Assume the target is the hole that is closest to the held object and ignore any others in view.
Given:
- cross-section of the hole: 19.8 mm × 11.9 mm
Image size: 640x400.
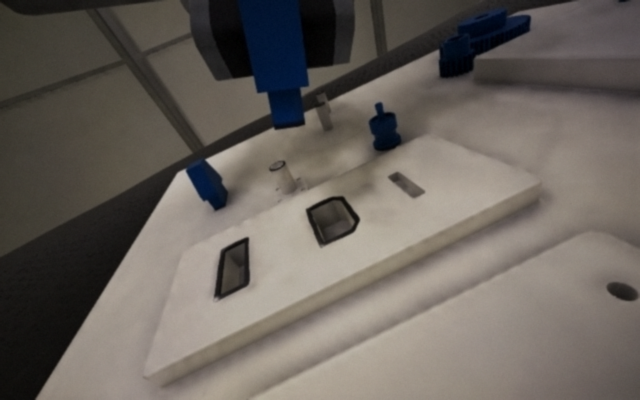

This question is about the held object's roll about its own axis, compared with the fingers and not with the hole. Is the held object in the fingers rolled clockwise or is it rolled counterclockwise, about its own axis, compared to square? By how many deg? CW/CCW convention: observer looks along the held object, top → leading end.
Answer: 0 deg
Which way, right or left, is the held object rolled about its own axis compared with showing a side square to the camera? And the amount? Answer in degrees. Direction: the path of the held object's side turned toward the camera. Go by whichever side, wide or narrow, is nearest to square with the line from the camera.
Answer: left, 2 deg
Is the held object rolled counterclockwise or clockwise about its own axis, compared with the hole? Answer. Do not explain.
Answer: clockwise
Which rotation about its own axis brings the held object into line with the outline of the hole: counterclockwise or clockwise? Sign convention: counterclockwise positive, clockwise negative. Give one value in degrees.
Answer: 8
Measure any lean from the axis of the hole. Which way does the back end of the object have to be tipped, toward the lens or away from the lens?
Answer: Toward the lens
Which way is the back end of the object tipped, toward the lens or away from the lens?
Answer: Away from the lens
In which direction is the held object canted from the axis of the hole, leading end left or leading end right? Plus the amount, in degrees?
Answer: left, 15 deg
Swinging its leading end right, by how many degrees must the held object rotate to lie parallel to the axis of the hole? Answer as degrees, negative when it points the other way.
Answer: 15
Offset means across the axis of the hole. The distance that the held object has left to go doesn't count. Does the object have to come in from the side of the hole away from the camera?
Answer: Yes
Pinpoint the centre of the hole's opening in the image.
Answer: (331, 216)
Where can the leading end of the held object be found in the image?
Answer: (290, 123)
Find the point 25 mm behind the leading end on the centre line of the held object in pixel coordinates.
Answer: (272, 15)
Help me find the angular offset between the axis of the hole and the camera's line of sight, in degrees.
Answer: 52 deg
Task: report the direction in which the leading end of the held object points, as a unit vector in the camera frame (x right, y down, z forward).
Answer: [0.12, 0.90, 0.43]
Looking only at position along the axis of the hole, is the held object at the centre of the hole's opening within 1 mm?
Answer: no
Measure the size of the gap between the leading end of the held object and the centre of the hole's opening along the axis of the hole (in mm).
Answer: 32.8 mm
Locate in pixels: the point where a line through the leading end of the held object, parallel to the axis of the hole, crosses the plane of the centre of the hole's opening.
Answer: (329, 209)
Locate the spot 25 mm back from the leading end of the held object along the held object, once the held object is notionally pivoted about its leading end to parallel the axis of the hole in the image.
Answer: (244, 20)
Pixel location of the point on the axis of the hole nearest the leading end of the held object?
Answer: (291, 127)
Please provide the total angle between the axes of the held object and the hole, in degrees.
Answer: 17 deg
